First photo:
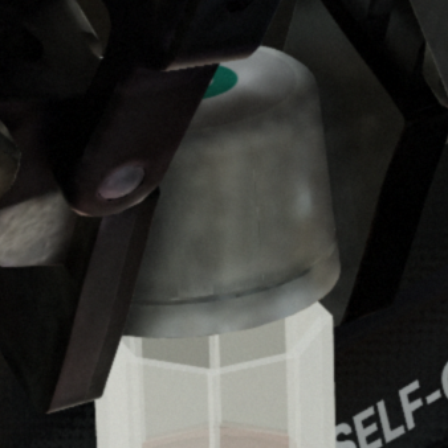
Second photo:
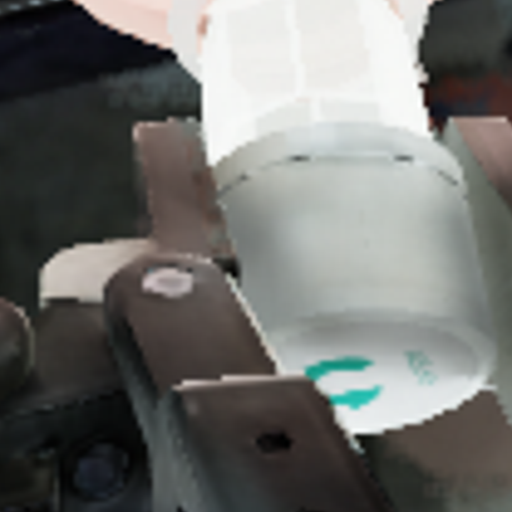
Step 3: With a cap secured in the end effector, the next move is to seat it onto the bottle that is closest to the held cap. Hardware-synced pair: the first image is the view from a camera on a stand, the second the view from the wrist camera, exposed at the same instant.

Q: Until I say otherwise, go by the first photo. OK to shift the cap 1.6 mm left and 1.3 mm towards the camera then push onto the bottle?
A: No. That move goes the wrong way. Tilt the cap's rear end 3° right and 3° towards the camera, pivoting on its leading end. Move the cap 1.6 mm right and 1.3 mm towards the camera. Then push it straight on.
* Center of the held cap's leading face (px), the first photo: (196, 284)
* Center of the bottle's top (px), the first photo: (213, 318)
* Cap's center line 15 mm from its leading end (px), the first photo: (183, 157)
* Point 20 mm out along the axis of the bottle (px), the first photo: (205, 152)
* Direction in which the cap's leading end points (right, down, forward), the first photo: [0.09, 0.91, 0.41]
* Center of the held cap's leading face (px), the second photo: (326, 194)
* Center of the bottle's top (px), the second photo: (317, 159)
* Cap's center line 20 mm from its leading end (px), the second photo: (352, 352)
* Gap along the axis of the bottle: 3.6 mm
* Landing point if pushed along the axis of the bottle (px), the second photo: (322, 169)
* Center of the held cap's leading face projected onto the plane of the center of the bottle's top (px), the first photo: (197, 313)
